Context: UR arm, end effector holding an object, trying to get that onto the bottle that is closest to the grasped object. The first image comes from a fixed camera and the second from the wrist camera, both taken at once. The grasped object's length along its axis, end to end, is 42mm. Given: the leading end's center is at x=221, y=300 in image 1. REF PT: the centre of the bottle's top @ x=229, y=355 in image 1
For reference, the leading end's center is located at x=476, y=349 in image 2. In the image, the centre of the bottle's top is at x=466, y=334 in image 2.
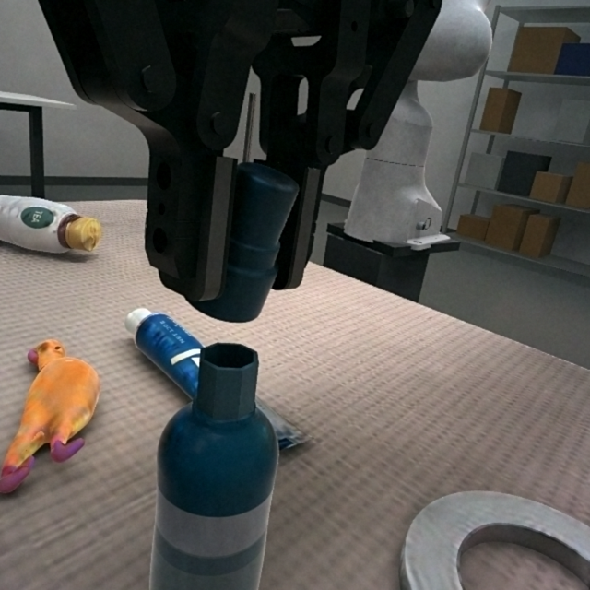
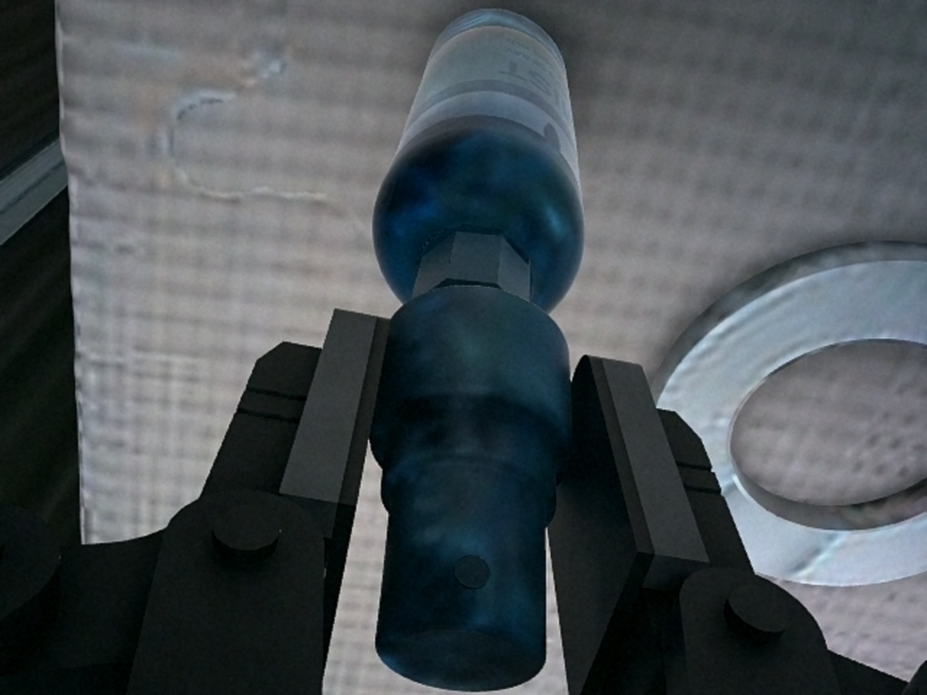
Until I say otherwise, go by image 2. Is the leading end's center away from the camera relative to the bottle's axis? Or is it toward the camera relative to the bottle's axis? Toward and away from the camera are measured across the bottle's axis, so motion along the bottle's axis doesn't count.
toward
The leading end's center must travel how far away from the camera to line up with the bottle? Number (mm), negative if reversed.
7.1
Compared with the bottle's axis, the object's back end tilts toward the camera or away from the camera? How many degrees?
15° away
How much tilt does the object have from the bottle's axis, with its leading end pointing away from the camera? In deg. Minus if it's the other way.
-15
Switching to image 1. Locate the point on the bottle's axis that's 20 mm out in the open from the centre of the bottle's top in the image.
x=236, y=294
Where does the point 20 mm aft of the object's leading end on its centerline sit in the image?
x=241, y=243
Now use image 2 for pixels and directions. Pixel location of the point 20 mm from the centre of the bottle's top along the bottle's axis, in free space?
x=456, y=413
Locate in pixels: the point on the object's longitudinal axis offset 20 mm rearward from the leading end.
x=465, y=476
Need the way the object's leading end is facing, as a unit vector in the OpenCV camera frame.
[0.07, -0.73, 0.68]
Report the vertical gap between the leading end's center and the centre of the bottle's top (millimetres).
15.2
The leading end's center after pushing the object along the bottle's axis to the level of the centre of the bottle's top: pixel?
x=482, y=294
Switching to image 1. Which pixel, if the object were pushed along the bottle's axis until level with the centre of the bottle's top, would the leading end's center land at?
x=217, y=345
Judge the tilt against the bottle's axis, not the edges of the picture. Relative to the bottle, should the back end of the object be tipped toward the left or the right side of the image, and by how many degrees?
Toward the left side, 12 degrees
